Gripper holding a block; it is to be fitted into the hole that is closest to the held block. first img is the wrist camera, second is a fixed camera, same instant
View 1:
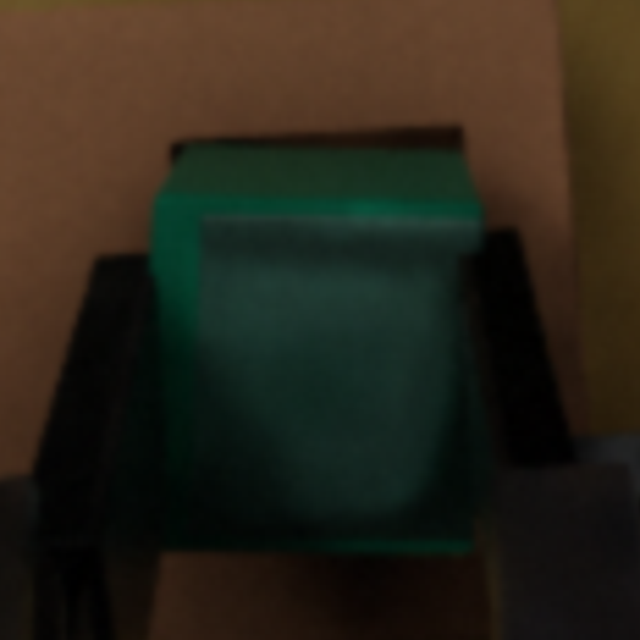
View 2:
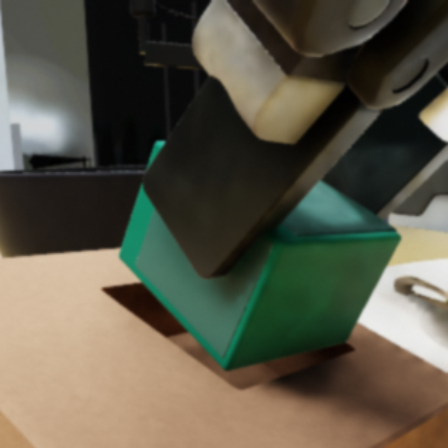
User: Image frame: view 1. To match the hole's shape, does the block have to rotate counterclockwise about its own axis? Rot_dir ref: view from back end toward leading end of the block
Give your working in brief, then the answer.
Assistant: Across its leading end, its midline runs from x=178, y=292 to x=460, y=297
Matched to the hole, that would run from x=178, y=303 to x=460, y=286
So it's rolled about 5° clockwise
Answer: yes

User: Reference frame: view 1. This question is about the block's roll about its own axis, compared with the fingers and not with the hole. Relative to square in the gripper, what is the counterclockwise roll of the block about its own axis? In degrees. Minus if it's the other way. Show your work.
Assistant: Across its leading end, its midline runs from x=178, y=292 to x=460, y=297
Square in the fingers, that would run from x=178, y=306 to x=459, y=283
So it's rolled about 6° clockwise
Answer: -6

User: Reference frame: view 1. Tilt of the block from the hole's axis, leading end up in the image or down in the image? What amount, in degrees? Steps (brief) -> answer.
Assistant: Leading end at x=319, y=295
20 mm back along its center line: x=315, y=358
If it were straight, that would be at x=319, y=327
The difference has a component of 30.9 px down in the image
At about 10.26 px/mm, that's 30.9 / 10.26 = 3.0 mm
Its back end leans asin(3.0 / 20) = 9° that way, so its leading end points up in the image
Answer: 9 degrees up

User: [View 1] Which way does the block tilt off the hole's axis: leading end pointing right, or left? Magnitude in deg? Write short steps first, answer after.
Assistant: Leading end at x=319, y=295
20 mm back along its center line: x=315, y=358
If it were straight, that would be at x=319, y=327
The difference has a component of 3.5 px left
At about 9.71 px/mm, that's 3.5 / 9.71 = 0.4 mm
Its back end leans asin(0.4 / 20) = 1° that way, so its leading end points right
Answer: 1 degree right

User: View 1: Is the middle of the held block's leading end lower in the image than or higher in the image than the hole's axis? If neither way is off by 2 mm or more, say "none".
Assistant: none

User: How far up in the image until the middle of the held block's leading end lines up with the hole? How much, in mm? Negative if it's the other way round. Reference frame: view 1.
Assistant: -0.4

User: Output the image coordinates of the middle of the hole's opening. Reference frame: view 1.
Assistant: x=325, y=292

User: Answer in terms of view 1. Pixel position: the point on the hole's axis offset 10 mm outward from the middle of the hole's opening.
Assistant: x=325, y=307

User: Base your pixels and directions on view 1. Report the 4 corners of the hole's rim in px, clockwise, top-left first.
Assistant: x=168, y=141, x=466, y=124, x=486, y=448, x=174, y=472

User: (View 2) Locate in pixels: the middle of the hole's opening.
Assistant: x=231, y=319

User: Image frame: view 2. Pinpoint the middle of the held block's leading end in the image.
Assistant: x=232, y=301

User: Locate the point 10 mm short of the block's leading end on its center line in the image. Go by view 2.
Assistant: x=251, y=258

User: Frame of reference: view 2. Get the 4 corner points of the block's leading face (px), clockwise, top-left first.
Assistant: x=115, y=257, x=238, y=249, x=347, y=344, x=224, y=374

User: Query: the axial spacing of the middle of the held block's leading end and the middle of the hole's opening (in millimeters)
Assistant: 3.9

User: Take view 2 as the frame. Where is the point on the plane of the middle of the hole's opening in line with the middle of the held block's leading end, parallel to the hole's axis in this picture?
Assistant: x=227, y=318

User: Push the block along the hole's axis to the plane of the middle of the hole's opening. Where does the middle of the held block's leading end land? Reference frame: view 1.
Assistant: x=320, y=289

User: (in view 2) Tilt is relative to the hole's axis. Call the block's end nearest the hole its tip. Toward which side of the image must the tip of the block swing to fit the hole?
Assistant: Right

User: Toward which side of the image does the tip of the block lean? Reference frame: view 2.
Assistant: Left
